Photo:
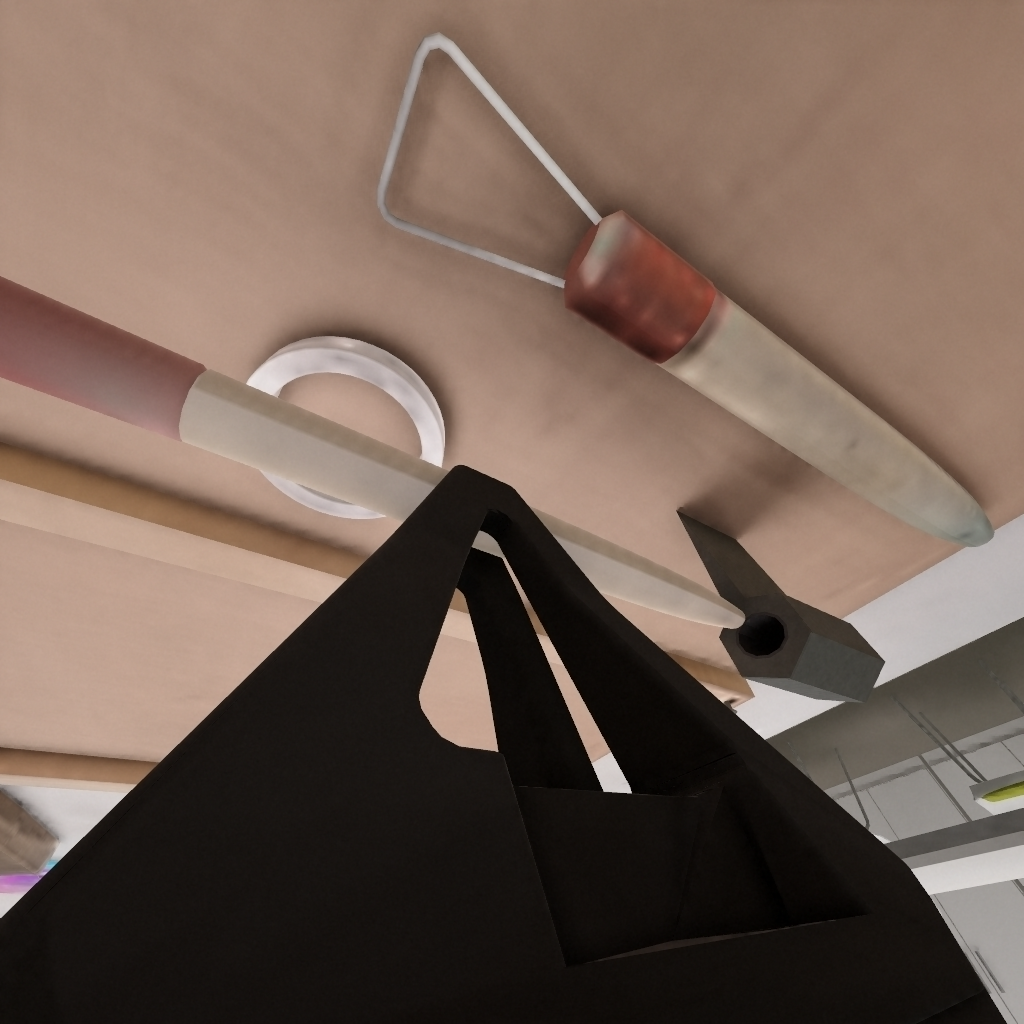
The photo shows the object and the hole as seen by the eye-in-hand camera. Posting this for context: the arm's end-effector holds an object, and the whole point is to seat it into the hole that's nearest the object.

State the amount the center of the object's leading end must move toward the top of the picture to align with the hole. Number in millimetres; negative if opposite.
-1.8
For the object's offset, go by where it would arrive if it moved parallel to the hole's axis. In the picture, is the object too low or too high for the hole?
It's too high in the picture.
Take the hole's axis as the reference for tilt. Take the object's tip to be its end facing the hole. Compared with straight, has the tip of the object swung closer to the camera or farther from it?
farther
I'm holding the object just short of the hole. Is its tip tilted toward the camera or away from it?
Away from the camera.
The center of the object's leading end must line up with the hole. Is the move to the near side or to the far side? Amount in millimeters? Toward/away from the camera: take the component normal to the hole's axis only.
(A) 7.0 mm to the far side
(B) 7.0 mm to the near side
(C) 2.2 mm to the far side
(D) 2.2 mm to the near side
B
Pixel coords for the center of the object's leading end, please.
(736, 619)
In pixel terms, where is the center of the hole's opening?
(760, 635)
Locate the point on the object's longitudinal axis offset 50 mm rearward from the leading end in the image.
(627, 577)
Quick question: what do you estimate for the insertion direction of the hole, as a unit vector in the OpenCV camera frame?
[0.86, 0.34, 0.38]
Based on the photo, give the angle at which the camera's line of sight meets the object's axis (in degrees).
33°
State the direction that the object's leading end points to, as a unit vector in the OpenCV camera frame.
[0.83, 0.35, 0.43]
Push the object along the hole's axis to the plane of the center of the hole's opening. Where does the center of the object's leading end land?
(742, 622)
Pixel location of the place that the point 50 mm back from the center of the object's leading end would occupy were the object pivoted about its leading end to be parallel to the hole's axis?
(620, 576)
